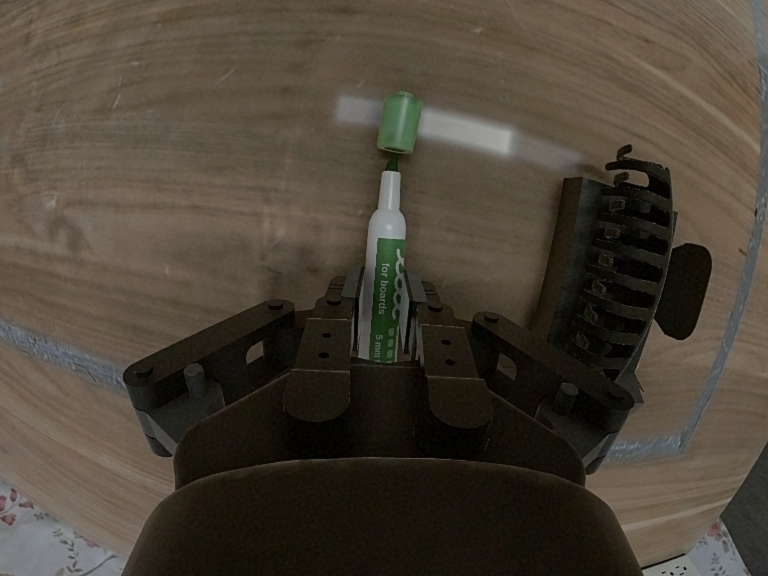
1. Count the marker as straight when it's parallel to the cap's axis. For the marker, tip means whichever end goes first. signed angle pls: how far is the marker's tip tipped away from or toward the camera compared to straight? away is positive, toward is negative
+4°

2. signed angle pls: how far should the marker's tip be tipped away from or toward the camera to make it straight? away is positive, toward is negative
-4°

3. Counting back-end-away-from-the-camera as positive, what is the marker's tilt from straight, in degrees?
-4 degrees

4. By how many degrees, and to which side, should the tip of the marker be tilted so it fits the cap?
6° to the right
